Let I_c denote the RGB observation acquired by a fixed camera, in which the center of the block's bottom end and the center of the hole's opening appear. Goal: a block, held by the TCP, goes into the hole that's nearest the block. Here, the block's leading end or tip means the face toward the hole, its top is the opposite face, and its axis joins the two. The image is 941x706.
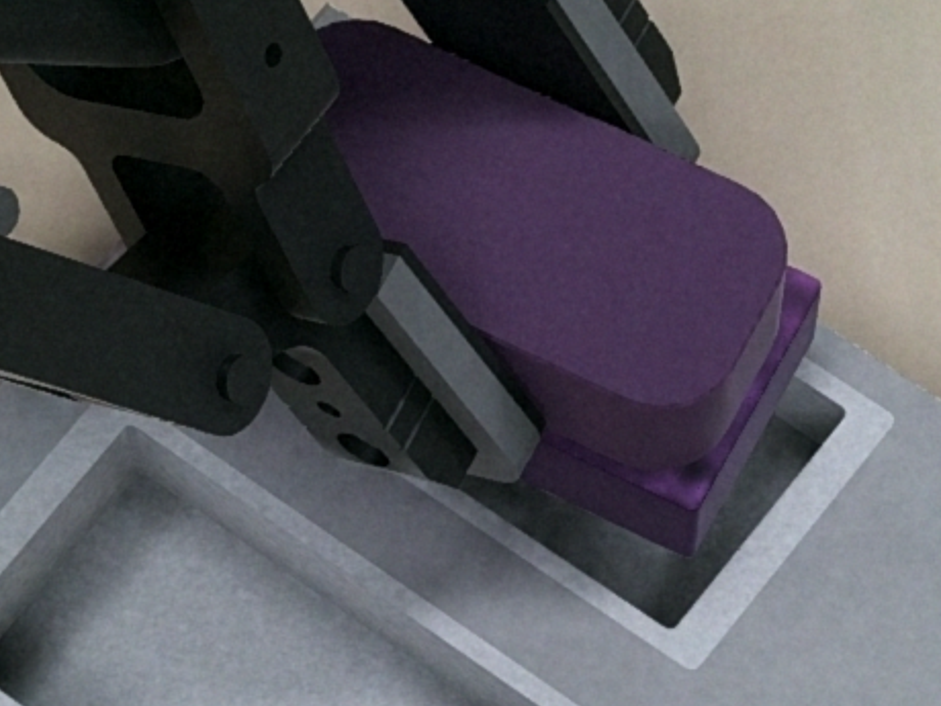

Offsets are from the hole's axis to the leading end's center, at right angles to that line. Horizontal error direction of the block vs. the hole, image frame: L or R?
L

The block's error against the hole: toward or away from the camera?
Away

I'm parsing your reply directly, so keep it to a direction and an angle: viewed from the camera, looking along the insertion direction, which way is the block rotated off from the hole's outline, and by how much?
counterclockwise 10°

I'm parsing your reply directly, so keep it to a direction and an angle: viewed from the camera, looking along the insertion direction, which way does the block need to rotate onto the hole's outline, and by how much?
clockwise 10°

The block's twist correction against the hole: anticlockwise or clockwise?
The twist correction is clockwise.

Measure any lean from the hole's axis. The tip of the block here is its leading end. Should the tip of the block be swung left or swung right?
It should be swung right.

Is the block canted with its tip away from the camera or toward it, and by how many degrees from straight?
Tip away from the camera, 2°

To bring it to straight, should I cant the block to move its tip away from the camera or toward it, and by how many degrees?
Tip toward the camera, 2°

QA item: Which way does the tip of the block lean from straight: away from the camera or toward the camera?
The tip leans 2° away from the camera.
